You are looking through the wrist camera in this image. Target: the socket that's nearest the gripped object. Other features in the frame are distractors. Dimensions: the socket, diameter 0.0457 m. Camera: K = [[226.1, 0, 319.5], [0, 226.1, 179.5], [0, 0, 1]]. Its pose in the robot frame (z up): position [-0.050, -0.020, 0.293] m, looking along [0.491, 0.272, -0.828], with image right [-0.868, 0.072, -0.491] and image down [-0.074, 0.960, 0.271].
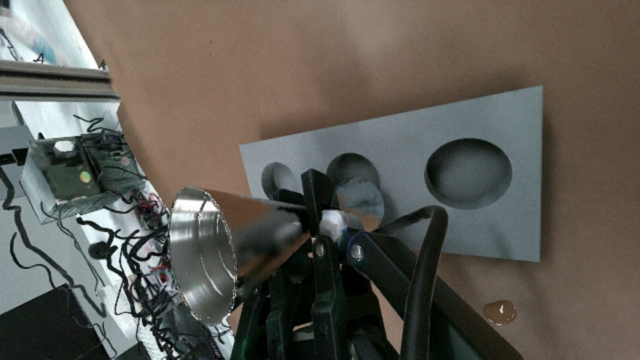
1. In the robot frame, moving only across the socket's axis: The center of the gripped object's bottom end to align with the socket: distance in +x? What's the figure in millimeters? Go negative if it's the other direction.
7.8
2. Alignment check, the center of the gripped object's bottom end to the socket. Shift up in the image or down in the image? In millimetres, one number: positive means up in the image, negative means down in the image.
14.5
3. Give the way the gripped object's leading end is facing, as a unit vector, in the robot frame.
[-0.12, 0.21, -0.97]
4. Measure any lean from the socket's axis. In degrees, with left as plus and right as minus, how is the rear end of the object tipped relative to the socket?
+8°
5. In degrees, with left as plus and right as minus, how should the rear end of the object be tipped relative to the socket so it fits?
-8°
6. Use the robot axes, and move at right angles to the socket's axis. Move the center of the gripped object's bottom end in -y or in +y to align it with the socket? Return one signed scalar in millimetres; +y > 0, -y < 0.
-15.2
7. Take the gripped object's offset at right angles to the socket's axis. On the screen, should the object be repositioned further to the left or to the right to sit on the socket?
It should be repositioned further to the left.
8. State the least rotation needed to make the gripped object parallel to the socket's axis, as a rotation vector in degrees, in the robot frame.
[-12, -7, 0]
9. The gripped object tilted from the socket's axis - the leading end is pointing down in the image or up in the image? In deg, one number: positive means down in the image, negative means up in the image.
11
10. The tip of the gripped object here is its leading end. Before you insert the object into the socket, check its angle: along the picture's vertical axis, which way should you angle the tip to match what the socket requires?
Up
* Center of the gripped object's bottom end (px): [356, 205]
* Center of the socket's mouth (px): [351, 181]
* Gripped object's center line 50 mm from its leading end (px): [315, 217]
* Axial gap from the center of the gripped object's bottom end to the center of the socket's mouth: 11.0 mm
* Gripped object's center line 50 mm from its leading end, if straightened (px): [324, 237]
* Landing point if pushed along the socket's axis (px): [361, 200]
